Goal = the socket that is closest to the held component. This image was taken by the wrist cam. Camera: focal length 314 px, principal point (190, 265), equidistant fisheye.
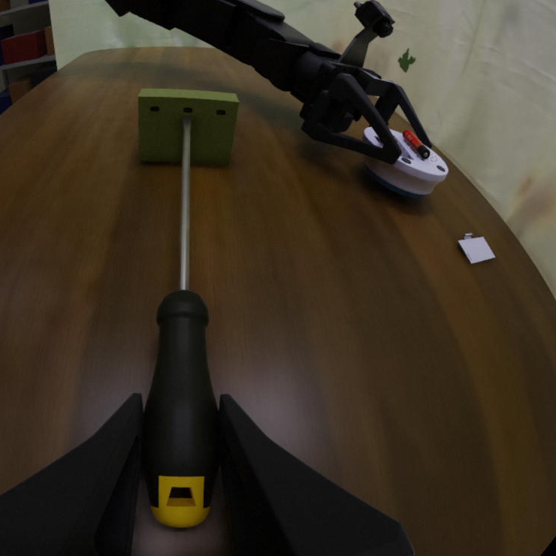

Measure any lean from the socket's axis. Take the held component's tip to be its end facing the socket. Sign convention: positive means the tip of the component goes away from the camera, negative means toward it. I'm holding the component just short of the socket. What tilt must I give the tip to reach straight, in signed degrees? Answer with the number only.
7
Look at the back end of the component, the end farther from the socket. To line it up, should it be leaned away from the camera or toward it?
Toward it
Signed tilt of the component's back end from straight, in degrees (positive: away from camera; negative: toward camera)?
+7°
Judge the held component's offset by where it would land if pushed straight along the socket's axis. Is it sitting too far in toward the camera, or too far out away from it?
Too far out away from it
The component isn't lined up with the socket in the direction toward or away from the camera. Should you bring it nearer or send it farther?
Nearer
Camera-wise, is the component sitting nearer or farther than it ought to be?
farther
